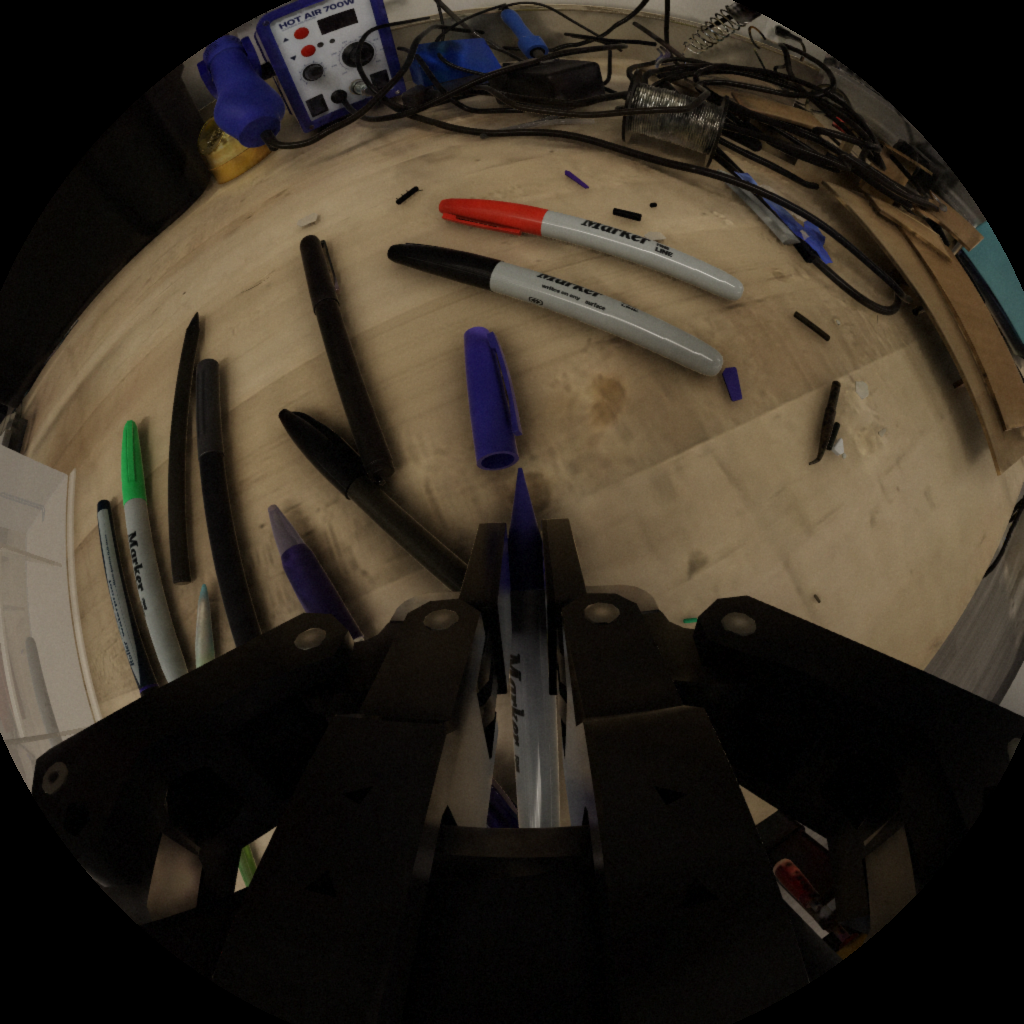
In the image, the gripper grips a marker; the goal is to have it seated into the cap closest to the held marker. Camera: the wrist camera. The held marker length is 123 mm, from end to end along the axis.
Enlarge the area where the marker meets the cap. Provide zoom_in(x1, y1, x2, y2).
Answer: zoom_in(410, 390, 580, 560)
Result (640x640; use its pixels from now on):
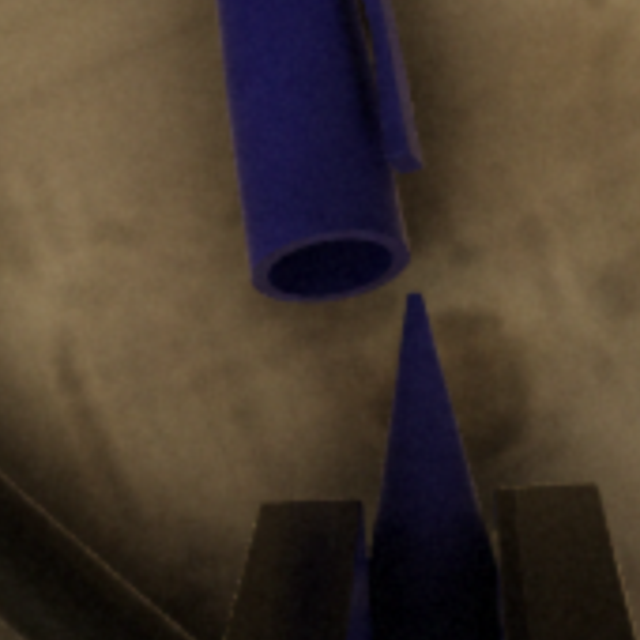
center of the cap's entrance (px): (330,268)
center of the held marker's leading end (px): (414,293)
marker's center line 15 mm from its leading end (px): (427,502)
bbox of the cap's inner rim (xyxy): [267, 238, 393, 295]
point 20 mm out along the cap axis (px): (375,530)
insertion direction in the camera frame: [-0.16, -0.94, 0.30]
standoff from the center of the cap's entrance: 4.5 mm
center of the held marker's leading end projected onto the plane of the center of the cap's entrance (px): (403,236)
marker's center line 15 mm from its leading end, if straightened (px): (453,497)
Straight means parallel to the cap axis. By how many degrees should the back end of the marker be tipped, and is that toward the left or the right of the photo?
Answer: 7°, toward the right.
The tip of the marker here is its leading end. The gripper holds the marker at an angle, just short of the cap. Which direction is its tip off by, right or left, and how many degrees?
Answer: Right, 7 degrees
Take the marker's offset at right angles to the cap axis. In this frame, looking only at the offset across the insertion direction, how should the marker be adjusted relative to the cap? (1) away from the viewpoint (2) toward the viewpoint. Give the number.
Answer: 1
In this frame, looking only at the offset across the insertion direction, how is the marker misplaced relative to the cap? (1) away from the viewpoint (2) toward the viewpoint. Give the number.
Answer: 2
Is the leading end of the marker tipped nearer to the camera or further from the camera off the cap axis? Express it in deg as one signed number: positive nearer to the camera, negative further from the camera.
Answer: 2
